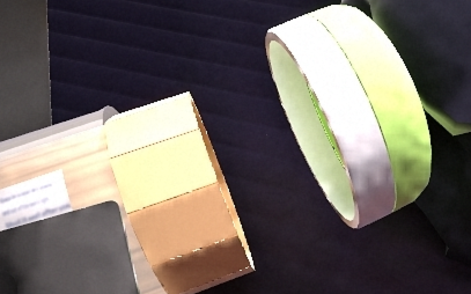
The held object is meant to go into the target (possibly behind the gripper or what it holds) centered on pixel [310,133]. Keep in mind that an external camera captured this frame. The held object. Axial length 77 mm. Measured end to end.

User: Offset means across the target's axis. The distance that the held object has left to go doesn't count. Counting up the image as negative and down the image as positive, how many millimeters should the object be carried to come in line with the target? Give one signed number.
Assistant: -1.8 mm

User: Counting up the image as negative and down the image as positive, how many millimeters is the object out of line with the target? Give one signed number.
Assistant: +1.8 mm

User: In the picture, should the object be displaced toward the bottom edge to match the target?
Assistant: No

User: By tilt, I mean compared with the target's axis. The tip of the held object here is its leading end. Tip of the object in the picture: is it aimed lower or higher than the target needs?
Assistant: lower

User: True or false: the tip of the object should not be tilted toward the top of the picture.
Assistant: False

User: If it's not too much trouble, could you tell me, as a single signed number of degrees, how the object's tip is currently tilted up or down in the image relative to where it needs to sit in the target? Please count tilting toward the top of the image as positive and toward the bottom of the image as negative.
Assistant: -5°
